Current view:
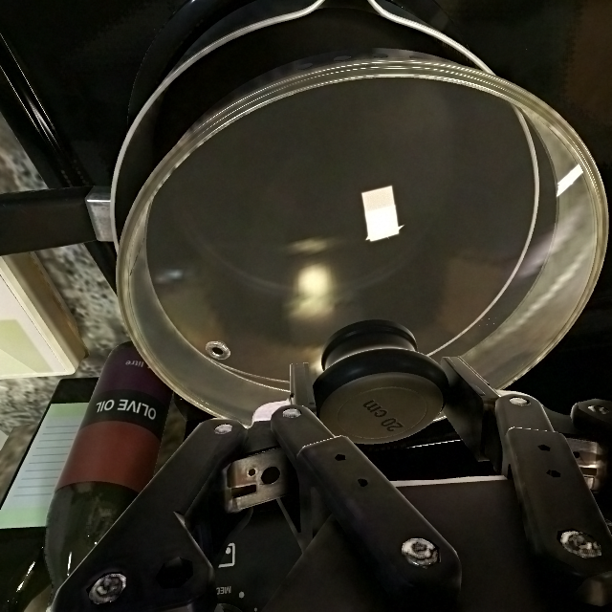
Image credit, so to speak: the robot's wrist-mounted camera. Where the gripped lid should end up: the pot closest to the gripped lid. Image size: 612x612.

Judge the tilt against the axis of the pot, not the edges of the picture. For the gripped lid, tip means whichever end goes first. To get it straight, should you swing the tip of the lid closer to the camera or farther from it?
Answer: farther
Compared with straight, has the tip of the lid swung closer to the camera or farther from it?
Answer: closer
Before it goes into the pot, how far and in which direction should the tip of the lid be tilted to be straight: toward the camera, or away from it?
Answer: 2° away from the camera
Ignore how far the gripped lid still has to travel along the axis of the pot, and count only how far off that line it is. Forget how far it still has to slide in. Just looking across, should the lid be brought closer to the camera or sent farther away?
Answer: closer
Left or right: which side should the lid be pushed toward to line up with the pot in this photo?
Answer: left
